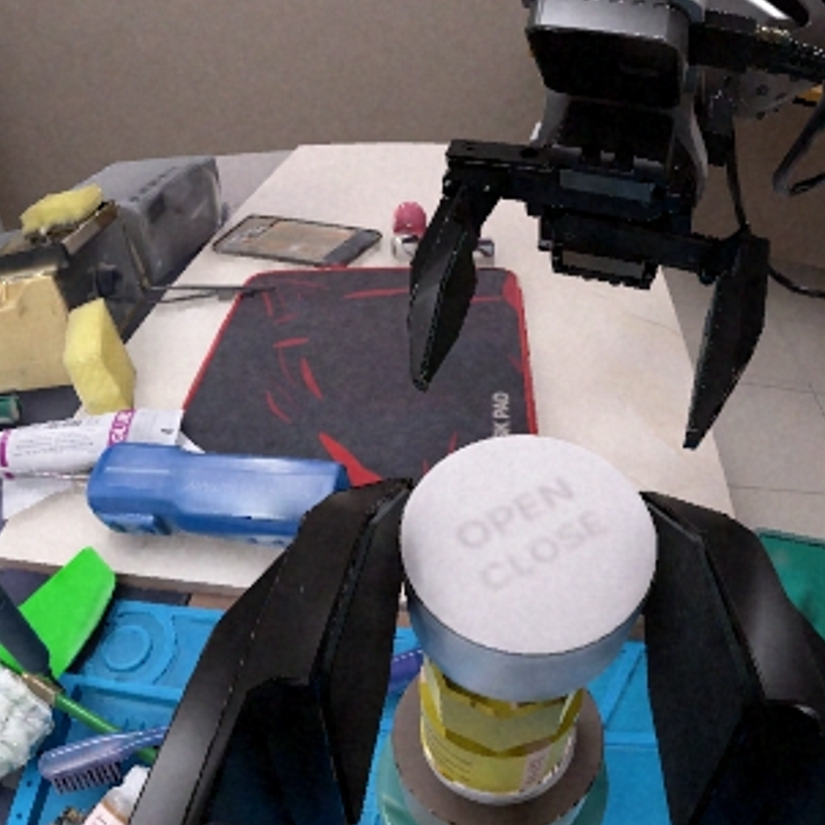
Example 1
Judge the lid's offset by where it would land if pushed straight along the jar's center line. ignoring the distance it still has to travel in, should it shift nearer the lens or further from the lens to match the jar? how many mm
further from the lens, 4.2 mm
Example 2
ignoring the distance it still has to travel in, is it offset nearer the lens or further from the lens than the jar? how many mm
nearer the lens, 4.2 mm
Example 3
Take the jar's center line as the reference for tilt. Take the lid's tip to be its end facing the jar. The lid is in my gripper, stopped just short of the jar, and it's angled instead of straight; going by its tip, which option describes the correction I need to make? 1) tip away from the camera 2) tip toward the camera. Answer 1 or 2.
2
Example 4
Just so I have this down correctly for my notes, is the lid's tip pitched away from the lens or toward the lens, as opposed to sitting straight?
Away
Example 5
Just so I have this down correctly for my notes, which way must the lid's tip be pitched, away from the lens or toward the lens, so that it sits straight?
Toward
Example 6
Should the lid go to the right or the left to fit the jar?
It should go to the left.
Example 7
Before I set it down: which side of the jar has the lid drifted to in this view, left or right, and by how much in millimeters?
Right, 1.5 millimeters
